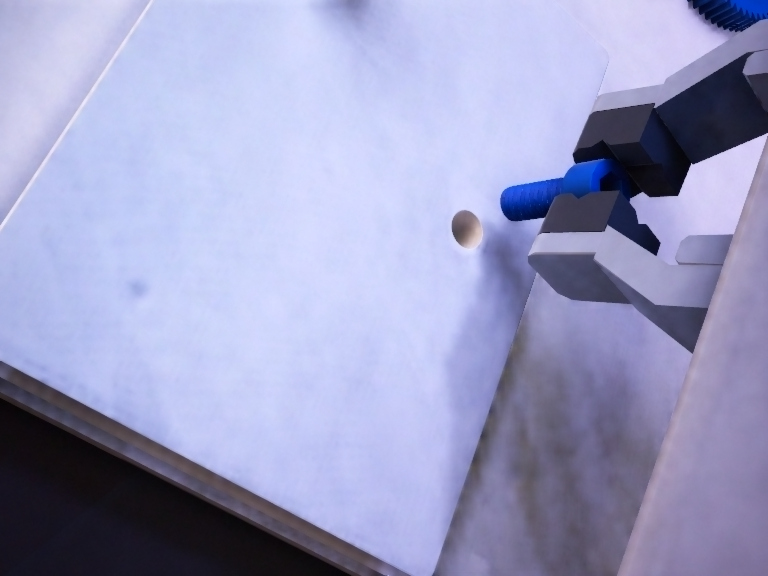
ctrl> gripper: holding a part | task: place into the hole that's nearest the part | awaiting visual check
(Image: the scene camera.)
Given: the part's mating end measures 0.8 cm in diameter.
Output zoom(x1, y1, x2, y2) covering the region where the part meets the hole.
zoom(370, 100, 610, 340)
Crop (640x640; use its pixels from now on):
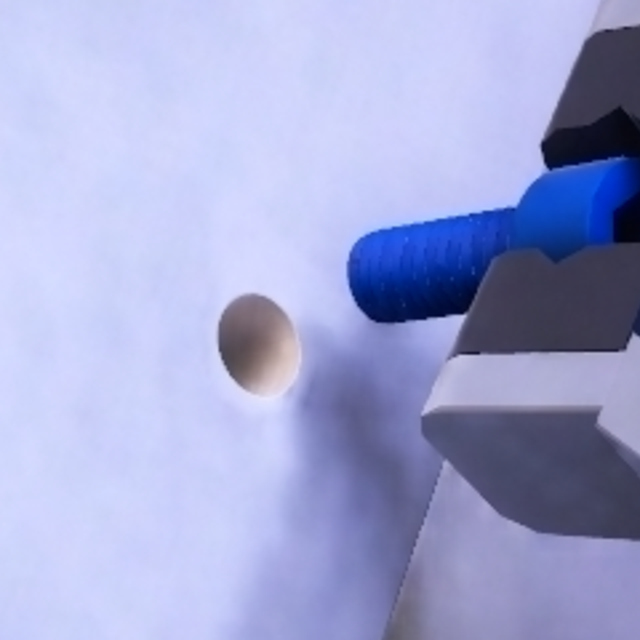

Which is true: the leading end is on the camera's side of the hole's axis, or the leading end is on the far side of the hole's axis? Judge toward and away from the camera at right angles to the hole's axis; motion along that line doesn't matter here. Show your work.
Leading end at (381, 277), hole at (260, 345)
Gap along the axis ≈ 9.2 mm
Pushed straight in, it lands at (311, 303)
Its miss has a component of 62.2 px away from the camera
Scale that way ≈ 8.58 px/mm
Offset = 62.2 / 8.58 = 7.2 mm
Final answer: Far side
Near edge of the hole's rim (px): (223, 359)
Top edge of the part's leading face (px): (369, 230)
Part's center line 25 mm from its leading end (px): (614, 242)
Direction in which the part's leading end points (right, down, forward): [-0.59, 0.03, 0.81]
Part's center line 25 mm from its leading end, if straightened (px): (600, 193)
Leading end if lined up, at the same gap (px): (329, 319)
